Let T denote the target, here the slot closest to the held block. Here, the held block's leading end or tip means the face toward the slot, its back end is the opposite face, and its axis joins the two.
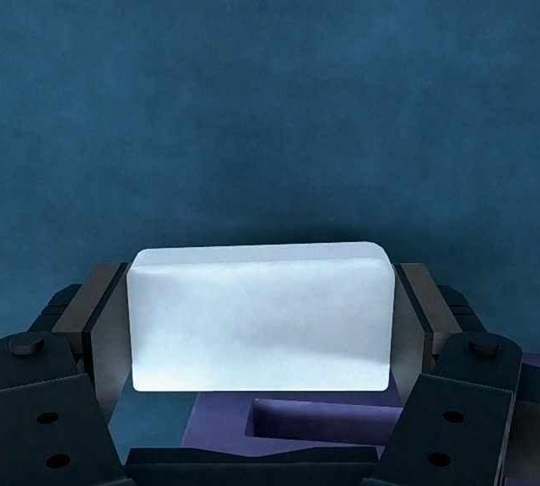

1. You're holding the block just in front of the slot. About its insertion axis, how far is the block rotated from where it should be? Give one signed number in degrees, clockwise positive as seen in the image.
-7°

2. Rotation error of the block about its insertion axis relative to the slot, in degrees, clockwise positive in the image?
-7

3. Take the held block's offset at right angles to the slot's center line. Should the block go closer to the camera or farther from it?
Closer

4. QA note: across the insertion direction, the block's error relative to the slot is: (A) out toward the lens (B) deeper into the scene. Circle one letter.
B

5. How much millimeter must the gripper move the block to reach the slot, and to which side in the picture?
25.1 mm to the right

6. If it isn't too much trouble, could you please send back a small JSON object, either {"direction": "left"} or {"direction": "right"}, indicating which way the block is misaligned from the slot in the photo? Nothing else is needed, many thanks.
{"direction": "left"}

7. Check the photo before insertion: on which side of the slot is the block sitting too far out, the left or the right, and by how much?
The left, 25.1 mm

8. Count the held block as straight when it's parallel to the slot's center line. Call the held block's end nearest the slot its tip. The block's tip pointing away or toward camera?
toward

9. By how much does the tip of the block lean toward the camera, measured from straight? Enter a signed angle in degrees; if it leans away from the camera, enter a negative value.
9°

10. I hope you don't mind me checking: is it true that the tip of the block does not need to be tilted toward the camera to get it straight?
Yes
